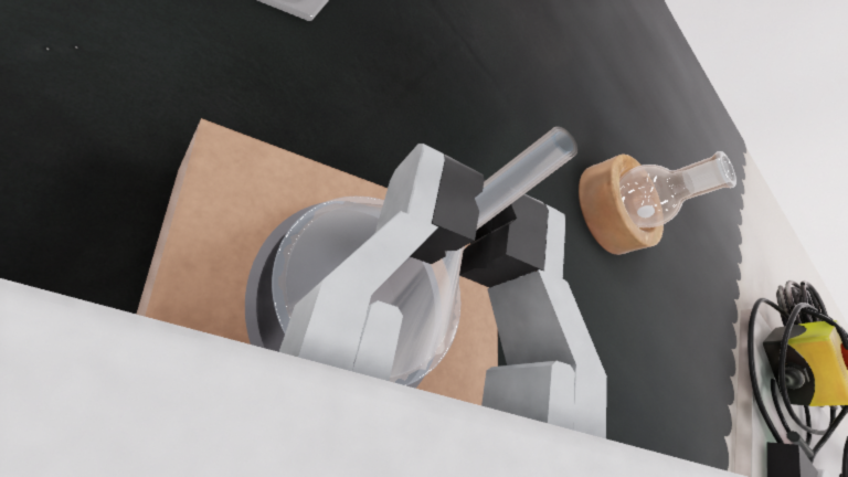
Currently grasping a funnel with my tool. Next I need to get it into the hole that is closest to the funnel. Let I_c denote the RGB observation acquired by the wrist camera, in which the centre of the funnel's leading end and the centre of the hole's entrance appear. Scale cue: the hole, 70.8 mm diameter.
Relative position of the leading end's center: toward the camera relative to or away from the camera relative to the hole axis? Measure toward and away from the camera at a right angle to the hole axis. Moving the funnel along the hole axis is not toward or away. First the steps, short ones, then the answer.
Leading end at (375, 286), hole at (357, 303)
Gap along the axis ≈ 17.7 mm
Pushed straight in, it lands at (350, 294)
Its miss has a component of 4.9 px toward the camera
Scale that way ≈ 2.48 px/mm
Offset = 4.9 / 2.48 = 2.0 mm
=> toward

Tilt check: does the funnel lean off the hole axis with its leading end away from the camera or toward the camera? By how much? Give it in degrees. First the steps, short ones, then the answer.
Leading end at (375, 286)
50 mm back along its center line: (457, 223)
If it were straight, that would be at (483, 250)
The difference has a component of 14.7 px toward the camera
At about 2.95 px/mm, that's 14.7 / 2.95 = 5.0 mm
Its back end leans asin(5.0 / 50) = 6° that way, so its leading end points away from the camera
=> away, 6°

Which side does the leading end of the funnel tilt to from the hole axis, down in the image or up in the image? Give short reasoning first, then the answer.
Leading end at (375, 286)
50 mm back along its center line: (457, 223)
If it were straight, that would be at (483, 250)
The difference has a component of 33.1 px up in the image
At about 4.25 px/mm, that's 33.1 / 4.25 = 7.8 mm
Its back end leans asin(7.8 / 50) = 9° that way, so its leading end points down in the image
=> down
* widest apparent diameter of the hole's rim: 201 px
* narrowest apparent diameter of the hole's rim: 177 px
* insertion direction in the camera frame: [-0.60, 0.25, 0.76]
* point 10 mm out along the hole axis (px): (371, 299)
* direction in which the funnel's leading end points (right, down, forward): [-0.47, 0.38, 0.80]
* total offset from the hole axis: 4.5 mm
